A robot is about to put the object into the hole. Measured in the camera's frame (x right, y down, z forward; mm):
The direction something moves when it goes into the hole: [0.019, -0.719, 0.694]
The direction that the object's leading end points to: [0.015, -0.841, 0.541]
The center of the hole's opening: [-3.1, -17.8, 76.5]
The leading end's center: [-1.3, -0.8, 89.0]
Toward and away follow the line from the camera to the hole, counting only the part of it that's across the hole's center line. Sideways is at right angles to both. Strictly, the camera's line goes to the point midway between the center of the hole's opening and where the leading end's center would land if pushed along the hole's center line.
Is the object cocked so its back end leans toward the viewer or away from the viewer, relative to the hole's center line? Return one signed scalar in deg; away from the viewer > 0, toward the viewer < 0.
11

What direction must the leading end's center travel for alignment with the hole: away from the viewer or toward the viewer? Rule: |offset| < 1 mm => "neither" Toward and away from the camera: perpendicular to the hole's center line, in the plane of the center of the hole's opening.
Toward

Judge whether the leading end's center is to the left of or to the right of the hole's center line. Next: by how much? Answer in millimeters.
Right, 3.2 mm

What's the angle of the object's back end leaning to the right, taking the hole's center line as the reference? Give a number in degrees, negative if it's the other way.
1
